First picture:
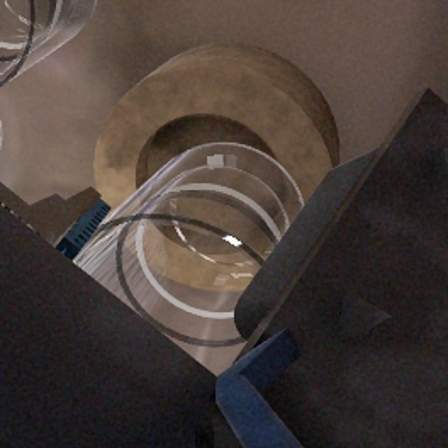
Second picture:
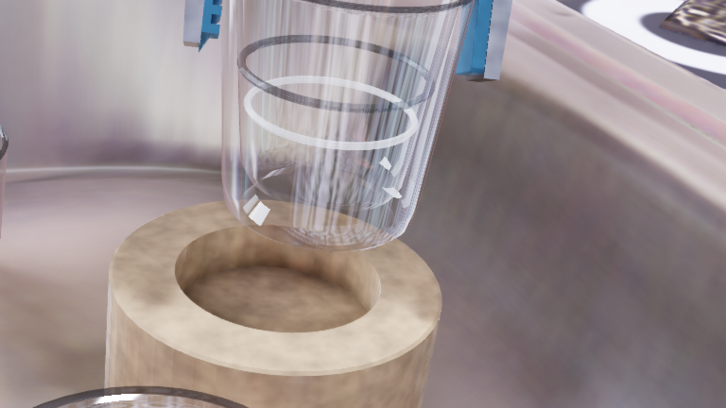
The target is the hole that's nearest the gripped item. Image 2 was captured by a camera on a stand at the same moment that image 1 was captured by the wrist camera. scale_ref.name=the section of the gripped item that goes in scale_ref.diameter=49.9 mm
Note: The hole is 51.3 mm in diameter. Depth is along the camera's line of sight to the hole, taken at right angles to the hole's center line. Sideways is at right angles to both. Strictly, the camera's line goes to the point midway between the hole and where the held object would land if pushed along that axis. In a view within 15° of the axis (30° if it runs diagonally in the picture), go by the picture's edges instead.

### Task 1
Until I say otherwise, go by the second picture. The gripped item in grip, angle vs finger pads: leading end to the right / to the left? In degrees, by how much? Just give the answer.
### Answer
right, 1°
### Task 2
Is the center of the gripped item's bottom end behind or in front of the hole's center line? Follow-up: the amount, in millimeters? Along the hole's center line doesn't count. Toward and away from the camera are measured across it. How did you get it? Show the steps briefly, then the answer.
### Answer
The second picture: leading end at (318,207), hole at (279,274)
The first picture: leading end at (228,212), hole at (207,187)
Let g be the gap along the axis, d the offset away from the second picture's camera, and s the offset to the right in the second picture
s ≈ 7.5 mm
In the second picture it looks 17.7 mm out along the axis: 0.86 g + 0.51 d - 0.01 s = 17.7
In the first picture it looks 3.3 mm out along the axis: 0.46 g - 0.85 d + 0.26 s = 3.3
Solving: g = 16.4 mm, d = 7.3 mm
Final answer: behind, 7.3 mm
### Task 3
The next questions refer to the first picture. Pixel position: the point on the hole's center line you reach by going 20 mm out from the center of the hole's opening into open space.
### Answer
(192,213)
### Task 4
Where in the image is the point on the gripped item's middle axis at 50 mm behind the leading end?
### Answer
(184,303)
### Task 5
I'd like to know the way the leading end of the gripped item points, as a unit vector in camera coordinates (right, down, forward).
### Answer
[0.27, -0.41, 0.87]
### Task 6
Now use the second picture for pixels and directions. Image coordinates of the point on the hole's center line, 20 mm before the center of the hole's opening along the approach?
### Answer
(287,203)
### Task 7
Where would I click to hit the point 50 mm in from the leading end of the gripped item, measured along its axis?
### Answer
(344,13)
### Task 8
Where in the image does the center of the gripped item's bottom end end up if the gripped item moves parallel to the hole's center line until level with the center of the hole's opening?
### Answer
(310,263)
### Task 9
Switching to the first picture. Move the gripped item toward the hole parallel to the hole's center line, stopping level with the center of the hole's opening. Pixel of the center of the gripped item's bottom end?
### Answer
(238,191)
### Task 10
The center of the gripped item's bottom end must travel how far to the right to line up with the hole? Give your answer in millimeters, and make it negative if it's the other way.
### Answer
-9.6
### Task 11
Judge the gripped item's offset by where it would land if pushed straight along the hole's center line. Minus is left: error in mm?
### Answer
9.6 mm
